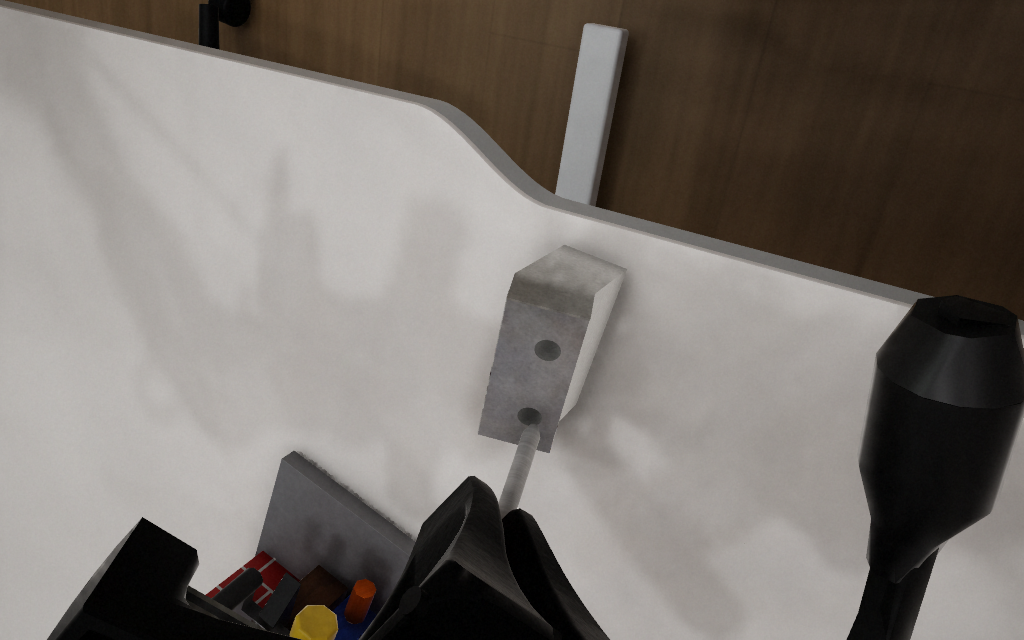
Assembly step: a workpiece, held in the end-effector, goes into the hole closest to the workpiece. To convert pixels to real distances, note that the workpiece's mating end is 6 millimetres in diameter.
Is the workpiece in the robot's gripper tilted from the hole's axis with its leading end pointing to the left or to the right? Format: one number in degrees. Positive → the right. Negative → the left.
4
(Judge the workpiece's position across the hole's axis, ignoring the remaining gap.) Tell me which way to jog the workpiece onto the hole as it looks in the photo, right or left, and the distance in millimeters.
Left, 2.2 millimeters
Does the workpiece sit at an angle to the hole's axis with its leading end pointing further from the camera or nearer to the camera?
Nearer
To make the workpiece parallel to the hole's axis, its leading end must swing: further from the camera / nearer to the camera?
Further
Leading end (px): (534, 426)
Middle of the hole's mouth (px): (529, 416)
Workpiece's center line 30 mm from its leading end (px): (509, 501)
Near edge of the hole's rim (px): (531, 407)
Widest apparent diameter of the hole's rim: 25 px
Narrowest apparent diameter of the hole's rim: 18 px
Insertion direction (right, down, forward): [0.18, -0.58, 0.79]
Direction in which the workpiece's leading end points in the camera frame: [0.27, -0.66, 0.70]
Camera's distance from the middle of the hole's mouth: 25.9 cm
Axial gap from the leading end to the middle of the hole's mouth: 3.6 mm
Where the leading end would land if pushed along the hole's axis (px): (536, 418)
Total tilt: 9°
